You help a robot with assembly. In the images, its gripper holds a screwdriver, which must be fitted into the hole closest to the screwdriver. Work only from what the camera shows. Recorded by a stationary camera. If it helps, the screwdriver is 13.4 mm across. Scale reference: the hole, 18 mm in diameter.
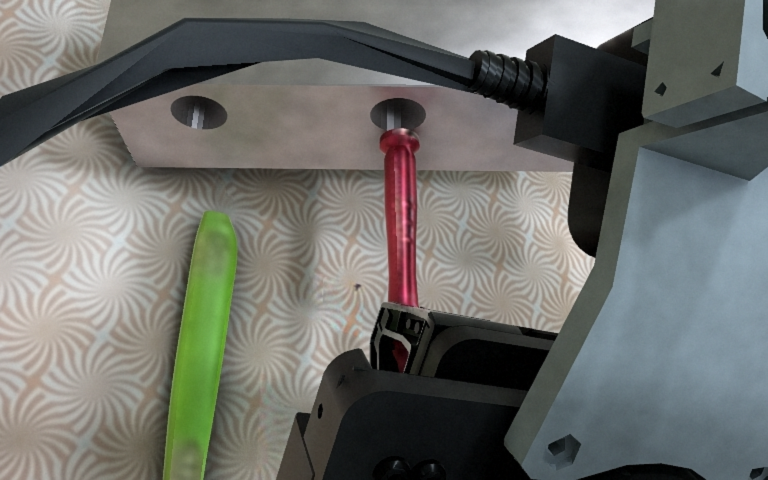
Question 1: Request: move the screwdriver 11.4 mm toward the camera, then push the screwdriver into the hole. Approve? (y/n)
Yes. It's already straight, so go ahead.
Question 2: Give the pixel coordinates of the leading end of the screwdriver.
[399, 138]
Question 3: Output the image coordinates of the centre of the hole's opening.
[398, 115]
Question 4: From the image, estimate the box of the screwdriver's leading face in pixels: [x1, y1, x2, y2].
[379, 125, 419, 149]
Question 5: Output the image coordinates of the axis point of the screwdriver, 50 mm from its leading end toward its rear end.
[402, 271]
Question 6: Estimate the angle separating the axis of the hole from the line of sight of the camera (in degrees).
53 degrees
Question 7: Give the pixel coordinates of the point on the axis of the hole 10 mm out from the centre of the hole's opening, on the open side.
[398, 141]
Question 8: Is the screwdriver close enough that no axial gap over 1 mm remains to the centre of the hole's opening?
Yes
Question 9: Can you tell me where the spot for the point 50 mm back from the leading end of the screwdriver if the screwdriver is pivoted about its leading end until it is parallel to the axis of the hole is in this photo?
[400, 273]
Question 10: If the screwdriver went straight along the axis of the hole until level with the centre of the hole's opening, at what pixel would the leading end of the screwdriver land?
[399, 135]
